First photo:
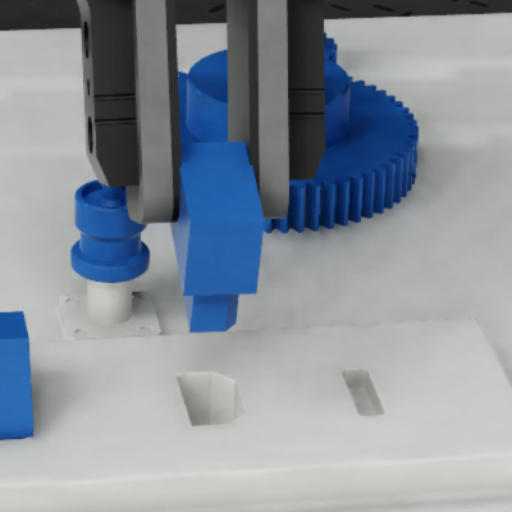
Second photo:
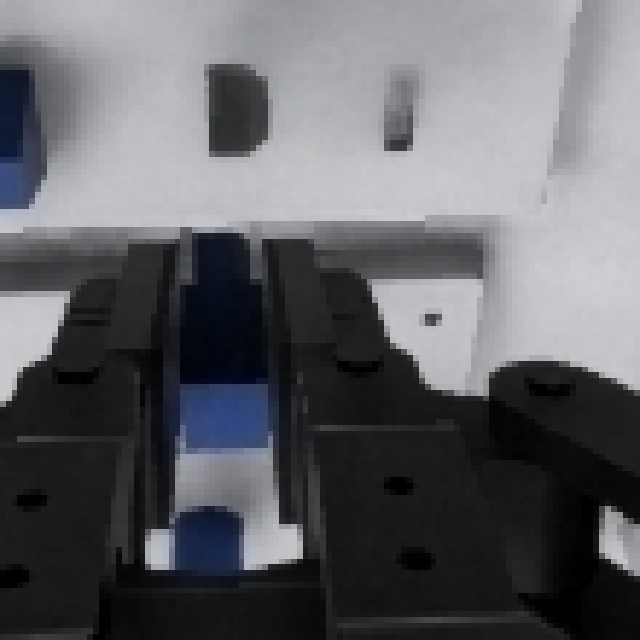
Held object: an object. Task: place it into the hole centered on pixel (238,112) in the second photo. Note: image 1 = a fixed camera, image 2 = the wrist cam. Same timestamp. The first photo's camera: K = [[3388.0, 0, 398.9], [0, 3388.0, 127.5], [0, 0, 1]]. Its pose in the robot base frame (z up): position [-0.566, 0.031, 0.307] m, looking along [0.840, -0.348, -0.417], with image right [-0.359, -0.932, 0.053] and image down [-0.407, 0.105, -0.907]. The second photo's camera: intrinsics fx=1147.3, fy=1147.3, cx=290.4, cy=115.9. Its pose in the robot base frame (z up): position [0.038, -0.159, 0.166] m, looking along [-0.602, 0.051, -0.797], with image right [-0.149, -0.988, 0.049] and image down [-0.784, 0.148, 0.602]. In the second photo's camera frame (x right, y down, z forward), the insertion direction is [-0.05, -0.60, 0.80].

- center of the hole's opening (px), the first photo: (211, 398)
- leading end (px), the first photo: (207, 299)
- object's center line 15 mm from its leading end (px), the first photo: (214, 231)
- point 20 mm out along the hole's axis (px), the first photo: (214, 297)
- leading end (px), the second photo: (221, 260)
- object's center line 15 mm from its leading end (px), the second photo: (223, 349)
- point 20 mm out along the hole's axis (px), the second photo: (239, 192)
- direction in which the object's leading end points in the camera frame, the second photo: [-0.06, -0.77, 0.64]
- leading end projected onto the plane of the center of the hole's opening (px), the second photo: (221, 158)
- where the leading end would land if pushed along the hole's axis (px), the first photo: (203, 426)
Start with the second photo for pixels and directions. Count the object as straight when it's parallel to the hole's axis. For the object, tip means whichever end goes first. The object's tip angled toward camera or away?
toward
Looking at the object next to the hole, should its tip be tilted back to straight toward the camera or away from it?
Its tip should be tilted back away from the camera.
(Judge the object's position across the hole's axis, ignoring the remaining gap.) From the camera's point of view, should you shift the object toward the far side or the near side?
The near side
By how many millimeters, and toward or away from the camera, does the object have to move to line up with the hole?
9.7 mm toward the camera.
